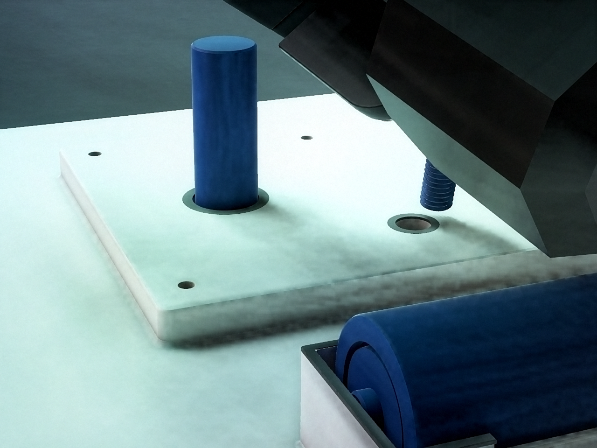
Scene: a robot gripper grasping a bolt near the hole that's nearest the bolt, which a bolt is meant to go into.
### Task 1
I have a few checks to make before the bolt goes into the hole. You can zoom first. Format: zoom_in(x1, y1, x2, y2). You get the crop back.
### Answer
zoom_in(360, 130, 490, 260)
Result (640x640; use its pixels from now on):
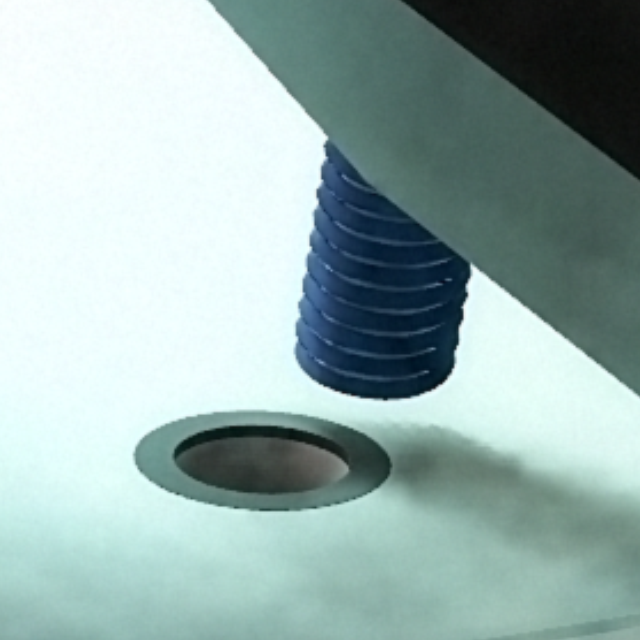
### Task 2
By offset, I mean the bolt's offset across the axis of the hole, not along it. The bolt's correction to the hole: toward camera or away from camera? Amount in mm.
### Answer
Toward camera, 3.6 mm.
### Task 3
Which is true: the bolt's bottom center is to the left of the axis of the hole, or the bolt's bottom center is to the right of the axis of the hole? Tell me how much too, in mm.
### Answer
5.2 mm right
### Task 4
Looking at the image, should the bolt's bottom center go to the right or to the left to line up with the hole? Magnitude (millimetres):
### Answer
5.2 mm left
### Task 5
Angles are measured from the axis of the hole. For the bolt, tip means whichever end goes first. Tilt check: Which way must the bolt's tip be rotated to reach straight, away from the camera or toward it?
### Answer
The tip must be rotated 9.7° toward the camera.
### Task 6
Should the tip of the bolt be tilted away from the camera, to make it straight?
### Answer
No
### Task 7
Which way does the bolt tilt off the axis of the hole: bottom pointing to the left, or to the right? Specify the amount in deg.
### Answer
5.6° left
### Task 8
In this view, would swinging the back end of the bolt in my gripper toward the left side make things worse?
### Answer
No
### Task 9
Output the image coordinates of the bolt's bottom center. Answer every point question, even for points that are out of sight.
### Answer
[372, 357]
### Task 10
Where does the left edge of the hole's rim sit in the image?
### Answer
[172, 454]
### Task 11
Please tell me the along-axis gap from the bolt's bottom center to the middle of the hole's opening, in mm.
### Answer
4.3
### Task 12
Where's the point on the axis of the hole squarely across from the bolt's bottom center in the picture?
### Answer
[266, 379]
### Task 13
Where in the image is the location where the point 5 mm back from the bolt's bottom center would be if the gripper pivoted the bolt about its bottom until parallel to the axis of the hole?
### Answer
[378, 263]
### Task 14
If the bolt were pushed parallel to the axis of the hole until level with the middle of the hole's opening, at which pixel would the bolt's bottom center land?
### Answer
[368, 437]
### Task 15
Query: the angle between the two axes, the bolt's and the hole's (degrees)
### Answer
11.2
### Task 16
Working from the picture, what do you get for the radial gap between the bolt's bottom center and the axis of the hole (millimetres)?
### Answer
6.3
